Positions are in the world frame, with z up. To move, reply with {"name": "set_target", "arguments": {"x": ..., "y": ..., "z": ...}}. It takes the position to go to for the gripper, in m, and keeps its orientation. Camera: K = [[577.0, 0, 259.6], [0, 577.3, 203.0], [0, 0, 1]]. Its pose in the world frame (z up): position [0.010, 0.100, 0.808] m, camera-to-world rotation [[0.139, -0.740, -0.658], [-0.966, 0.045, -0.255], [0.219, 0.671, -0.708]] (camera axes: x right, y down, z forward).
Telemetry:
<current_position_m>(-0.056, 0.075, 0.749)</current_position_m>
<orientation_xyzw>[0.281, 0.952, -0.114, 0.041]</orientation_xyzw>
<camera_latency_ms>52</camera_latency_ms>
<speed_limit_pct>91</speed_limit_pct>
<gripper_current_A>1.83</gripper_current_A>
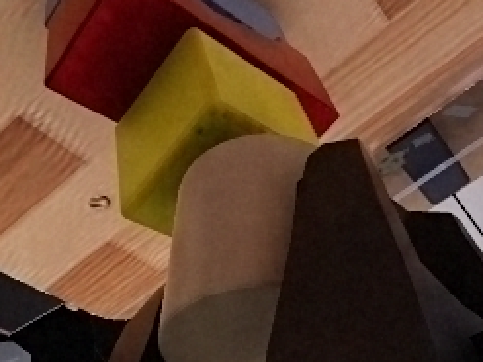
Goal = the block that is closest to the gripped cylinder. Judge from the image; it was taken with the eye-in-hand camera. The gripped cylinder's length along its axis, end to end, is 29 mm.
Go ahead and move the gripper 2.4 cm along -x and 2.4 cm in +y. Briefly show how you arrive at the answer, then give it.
Now at (-0.056, 0.075, 0.749)
Move by (-0.024, 0.024, 0.000)
x: -0.056 - 0.024 = -0.080
y: 0.075 + 0.024 = 0.099
z: 0.749 + 0.000 = 0.749
So: {"name": "set_target", "arguments": {"x": -0.080, "y": 0.099, "z": 0.749}}
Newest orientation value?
[0.281, 0.952, -0.114, 0.041]
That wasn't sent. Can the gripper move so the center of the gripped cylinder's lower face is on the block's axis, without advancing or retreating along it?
{"name": "set_target", "arguments": {"x": -0.061, "y": 0.079, "z": 0.749}}
